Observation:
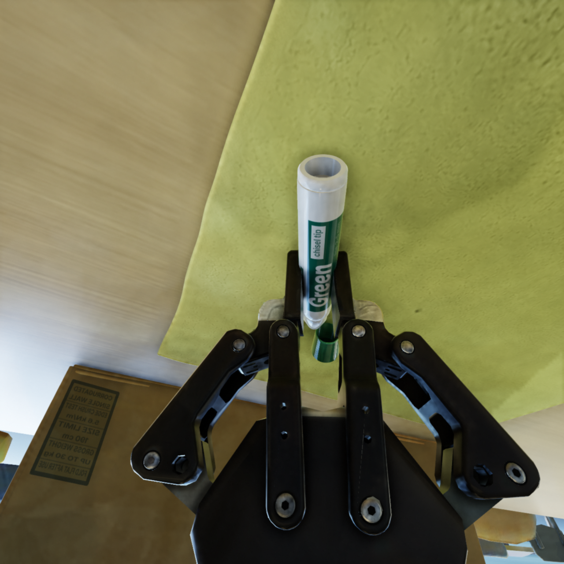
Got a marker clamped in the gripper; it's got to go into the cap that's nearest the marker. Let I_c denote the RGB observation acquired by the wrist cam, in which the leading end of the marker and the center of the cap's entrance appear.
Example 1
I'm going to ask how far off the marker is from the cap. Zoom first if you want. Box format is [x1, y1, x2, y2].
[280, 260, 380, 360]
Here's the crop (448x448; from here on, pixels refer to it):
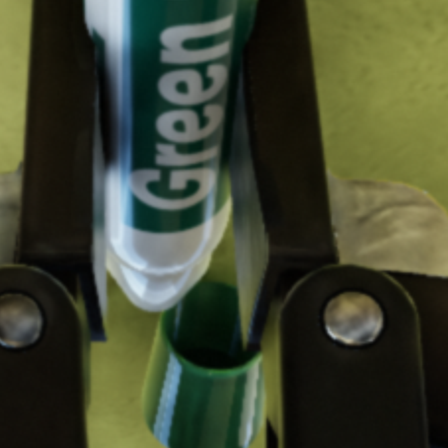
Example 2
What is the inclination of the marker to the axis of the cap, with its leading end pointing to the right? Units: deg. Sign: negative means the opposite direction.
1
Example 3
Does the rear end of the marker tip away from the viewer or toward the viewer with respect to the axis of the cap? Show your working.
If it were straight, the marker would be seen about 34° from end-on
It's seen about 30° from end-on
Its rear end leans 34 - 30 = 4° toward the viewer, so its leading end points away from the viewer
Answer: Toward
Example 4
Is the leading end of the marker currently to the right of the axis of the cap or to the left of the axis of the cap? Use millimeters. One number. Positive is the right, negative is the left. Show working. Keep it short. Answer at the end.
Leading end at (154,285), cap at (215,326)
Gap along the axis ≈ 12.3 mm
Pushed straight in, it lands at (149,334)
Its miss has a component of 63.9 px to the left
Scale that way ≈ 7.03 px/mm
Offset = 63.9 / 7.03 = 9.1 mm
Answer: -9.1
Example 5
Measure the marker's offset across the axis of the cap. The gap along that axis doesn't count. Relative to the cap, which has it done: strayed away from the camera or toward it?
toward
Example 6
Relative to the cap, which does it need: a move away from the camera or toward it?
away
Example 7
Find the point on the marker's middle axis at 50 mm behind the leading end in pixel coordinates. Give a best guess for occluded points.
(166,54)
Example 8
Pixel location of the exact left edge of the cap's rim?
(164,318)
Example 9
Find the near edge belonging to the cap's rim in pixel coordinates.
(210,369)
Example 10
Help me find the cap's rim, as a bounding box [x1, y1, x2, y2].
[164, 283, 266, 370]
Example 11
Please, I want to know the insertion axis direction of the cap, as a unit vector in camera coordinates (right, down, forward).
[0.02, 0.67, 0.74]
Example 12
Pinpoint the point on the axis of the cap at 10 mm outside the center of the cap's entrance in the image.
(221,286)
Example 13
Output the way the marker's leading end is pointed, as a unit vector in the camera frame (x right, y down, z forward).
[0.05, 0.61, 0.79]
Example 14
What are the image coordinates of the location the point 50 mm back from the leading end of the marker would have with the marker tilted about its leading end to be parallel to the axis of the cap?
(178,28)
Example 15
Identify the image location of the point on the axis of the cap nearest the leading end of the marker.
(222,277)
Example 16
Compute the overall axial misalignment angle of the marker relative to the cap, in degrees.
5°
